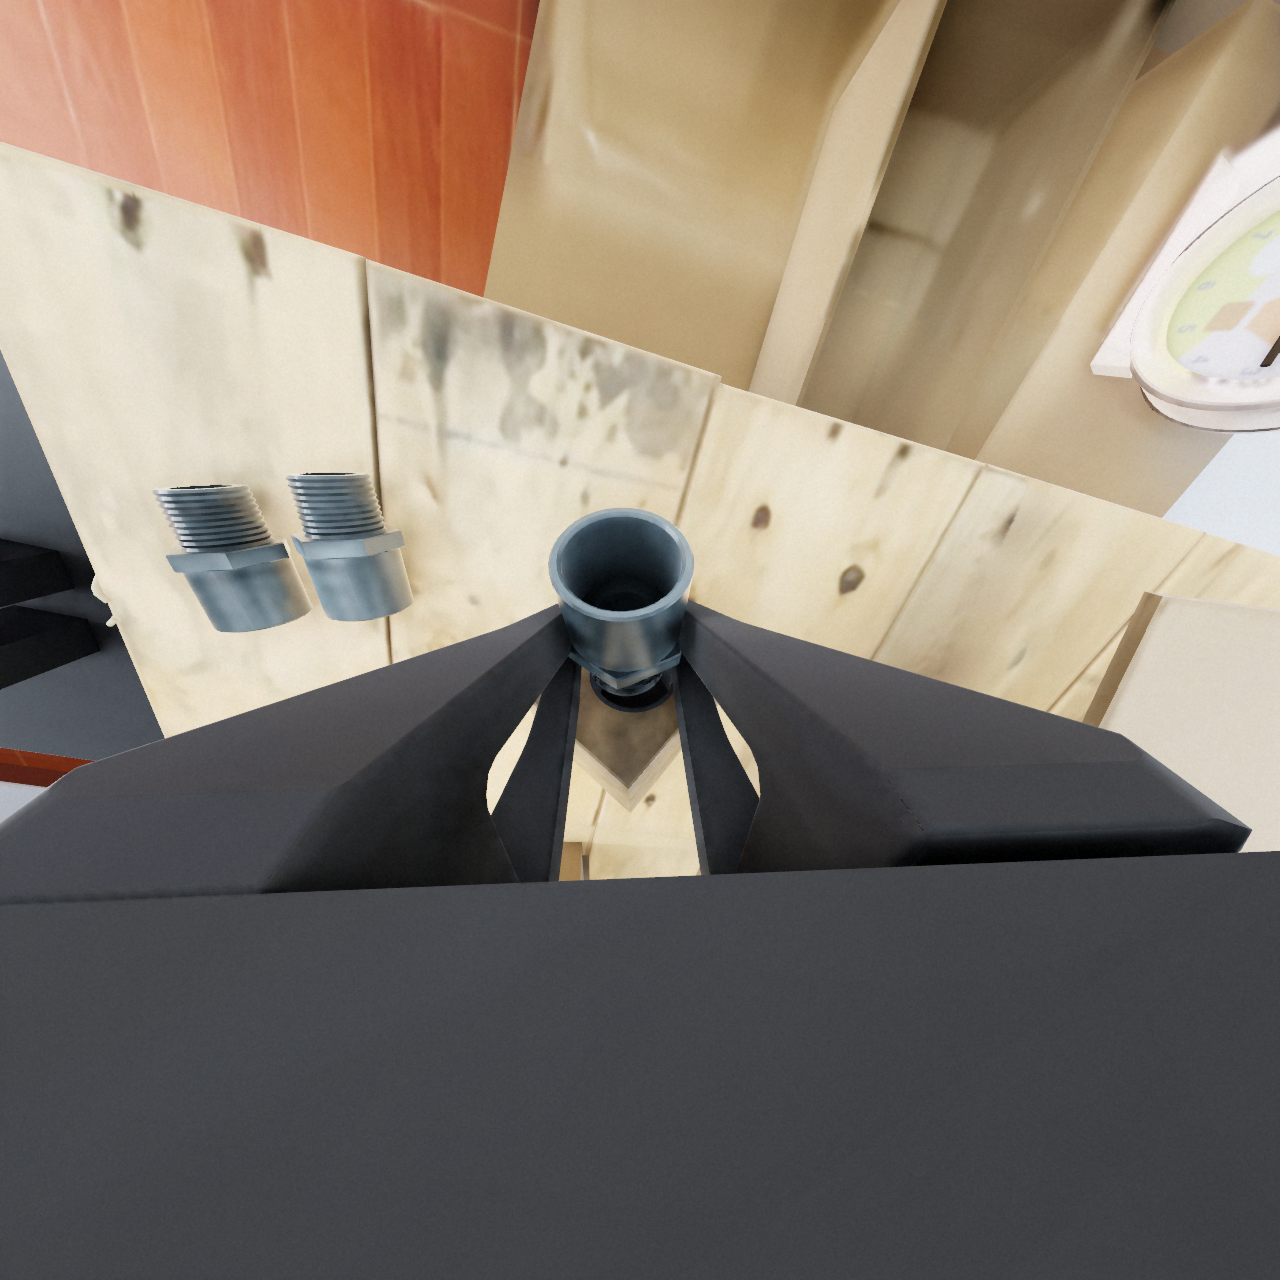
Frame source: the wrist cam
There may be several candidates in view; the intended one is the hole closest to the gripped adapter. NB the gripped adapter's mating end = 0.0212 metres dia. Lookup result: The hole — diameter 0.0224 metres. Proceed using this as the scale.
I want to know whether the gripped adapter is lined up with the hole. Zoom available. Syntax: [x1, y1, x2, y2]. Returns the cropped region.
[470, 480, 740, 750]
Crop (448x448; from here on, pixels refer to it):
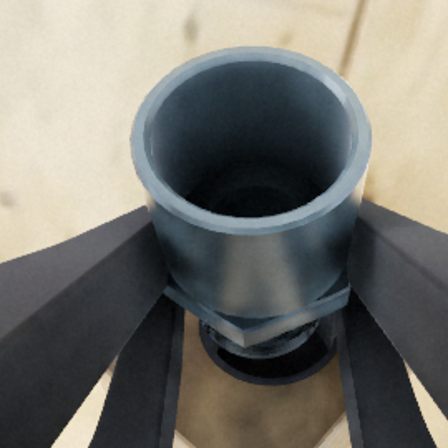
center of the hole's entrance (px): (271, 319)
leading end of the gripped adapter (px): (260, 301)
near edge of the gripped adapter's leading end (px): (262, 360)
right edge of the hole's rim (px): (337, 317)
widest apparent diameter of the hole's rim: 131 px
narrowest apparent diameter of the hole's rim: 109 px
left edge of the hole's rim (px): (206, 322)
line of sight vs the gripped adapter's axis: 25°
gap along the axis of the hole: 5 mm
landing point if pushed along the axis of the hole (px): (261, 319)

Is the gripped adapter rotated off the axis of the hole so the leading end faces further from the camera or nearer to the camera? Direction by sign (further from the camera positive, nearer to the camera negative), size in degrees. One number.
10
